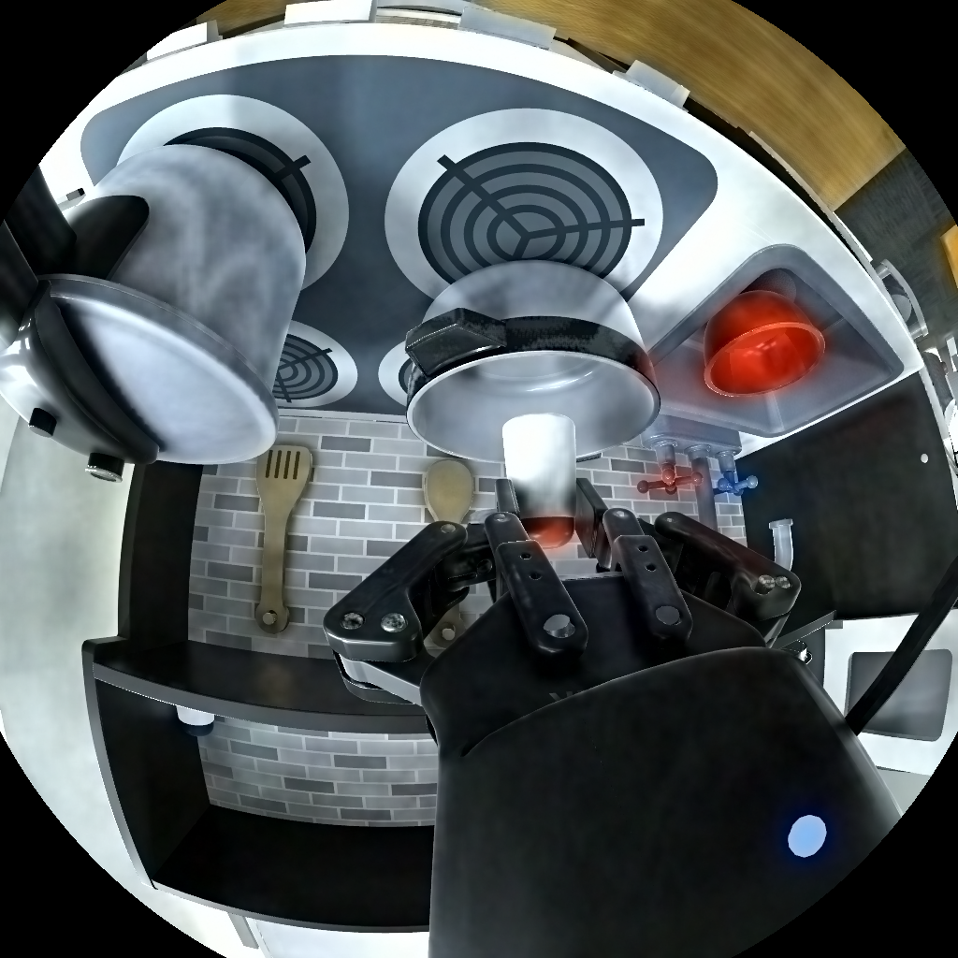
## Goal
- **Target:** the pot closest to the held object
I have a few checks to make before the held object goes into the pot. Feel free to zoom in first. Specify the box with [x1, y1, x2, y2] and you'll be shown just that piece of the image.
[360, 240, 810, 690]
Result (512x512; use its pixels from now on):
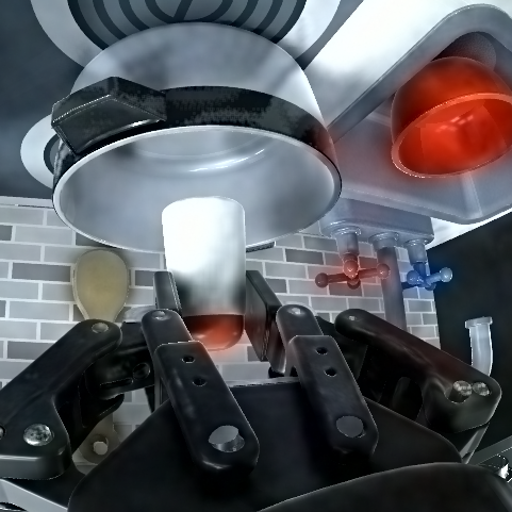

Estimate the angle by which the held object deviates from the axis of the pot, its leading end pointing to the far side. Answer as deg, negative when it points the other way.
-4.2

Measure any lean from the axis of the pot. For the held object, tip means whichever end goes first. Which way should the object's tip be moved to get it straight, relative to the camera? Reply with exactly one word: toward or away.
away

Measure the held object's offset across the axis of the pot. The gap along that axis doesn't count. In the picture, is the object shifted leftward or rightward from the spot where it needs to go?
It's shifted rightward.

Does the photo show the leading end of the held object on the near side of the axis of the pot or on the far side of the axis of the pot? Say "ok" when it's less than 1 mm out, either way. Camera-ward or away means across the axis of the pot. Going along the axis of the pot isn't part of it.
Near side
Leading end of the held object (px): [202, 209]
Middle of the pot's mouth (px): [198, 209]
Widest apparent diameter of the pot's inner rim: 274 px
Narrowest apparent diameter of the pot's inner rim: 120 px
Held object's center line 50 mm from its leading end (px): [209, 329]
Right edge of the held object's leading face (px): [242, 207]
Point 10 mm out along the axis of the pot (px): [199, 231]
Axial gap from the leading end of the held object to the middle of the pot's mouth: 2 mm
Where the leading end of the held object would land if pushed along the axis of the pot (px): [202, 204]
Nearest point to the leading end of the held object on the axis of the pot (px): [198, 214]
